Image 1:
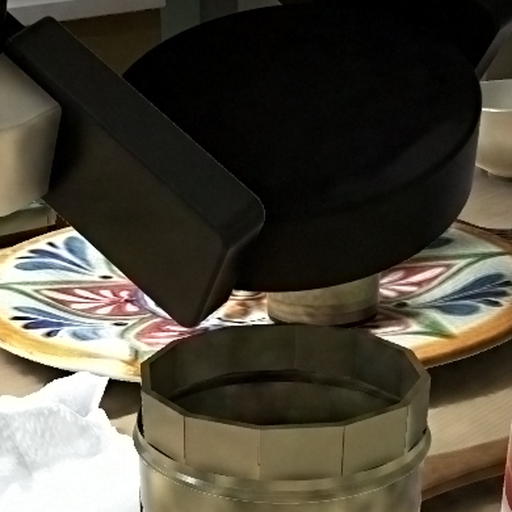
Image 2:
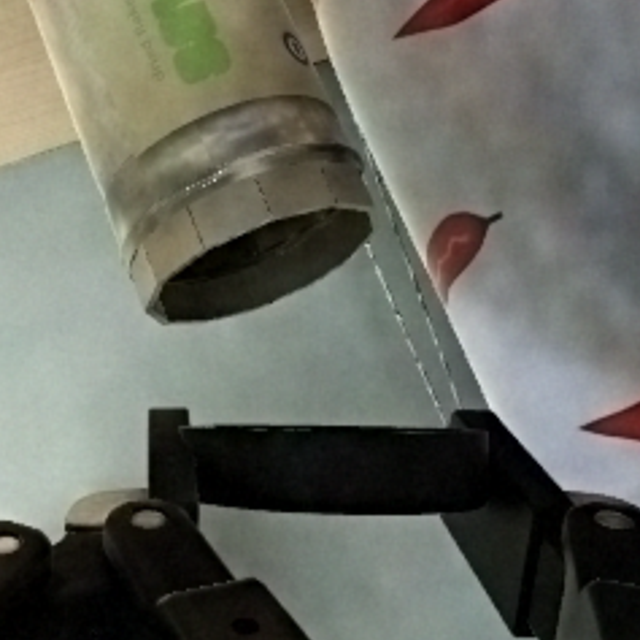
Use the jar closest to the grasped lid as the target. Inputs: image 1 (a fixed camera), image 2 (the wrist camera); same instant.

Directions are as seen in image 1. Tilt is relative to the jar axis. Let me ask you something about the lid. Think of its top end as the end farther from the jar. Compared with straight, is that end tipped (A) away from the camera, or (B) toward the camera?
B
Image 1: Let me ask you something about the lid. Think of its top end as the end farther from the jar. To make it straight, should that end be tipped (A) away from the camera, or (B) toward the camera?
A
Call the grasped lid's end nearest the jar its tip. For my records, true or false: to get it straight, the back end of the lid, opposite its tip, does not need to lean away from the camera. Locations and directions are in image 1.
False
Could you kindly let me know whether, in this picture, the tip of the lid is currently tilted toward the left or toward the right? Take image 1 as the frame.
The tip is tilted toward the right.
